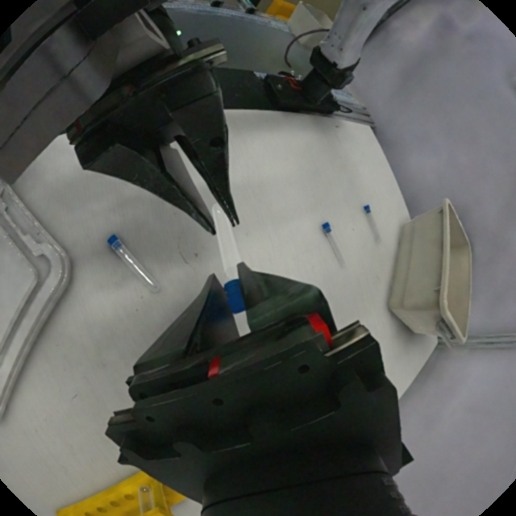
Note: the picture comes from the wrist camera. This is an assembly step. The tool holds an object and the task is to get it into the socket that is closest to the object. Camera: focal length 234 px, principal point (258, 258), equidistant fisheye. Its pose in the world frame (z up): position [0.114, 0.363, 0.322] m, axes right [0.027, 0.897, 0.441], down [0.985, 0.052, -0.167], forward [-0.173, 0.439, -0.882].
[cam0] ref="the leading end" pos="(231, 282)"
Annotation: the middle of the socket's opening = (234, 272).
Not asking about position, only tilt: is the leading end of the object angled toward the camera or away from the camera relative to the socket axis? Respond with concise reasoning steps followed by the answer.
If it were straight, the object would be seen about 52° from end-on
It's seen about 75° from end-on
Its rear end leans 75 - 52 = 23° away from the camera, so its leading end points toward the camera
Answer: Toward

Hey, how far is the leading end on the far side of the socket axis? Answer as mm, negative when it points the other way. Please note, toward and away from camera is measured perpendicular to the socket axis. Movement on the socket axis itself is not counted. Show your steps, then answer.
Leading end at (231, 282), socket at (234, 272)
Gap along the axis ≈ 12.1 mm
Pushed straight in, it lands at (227, 266)
Its miss has a component of 7.6 px toward the camera
Scale that way ≈ 1.09 px/mm
Offset = 7.6 / 1.09 = 7.0 mm
Answer: -7.0

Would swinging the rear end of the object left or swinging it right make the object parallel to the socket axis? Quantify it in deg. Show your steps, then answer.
Leading end at (231, 282)
10 mm back along its center line: (238, 298)
If it were straight, that would be at (235, 296)
The difference has a component of 2.6 px right
At about 1.85 px/mm, that's 2.6 / 1.85 = 1.4 mm
Its rear end leans asin(1.4 / 10) = 8° that way, so its leading end points left
Answer: Left, 8°

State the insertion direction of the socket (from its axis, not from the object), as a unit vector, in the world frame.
[-0.81, 0.02, -0.59]

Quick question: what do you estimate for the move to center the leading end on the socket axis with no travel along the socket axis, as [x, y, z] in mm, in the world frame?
[3.0, 5.8, -4.0]
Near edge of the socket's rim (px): (233, 266)
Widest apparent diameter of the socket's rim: 18 px
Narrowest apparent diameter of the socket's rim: 12 px
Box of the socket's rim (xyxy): [225, 266, 243, 278]
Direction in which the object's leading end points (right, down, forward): [-0.40, -0.86, 0.30]
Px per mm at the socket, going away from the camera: 1.0
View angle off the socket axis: 50°
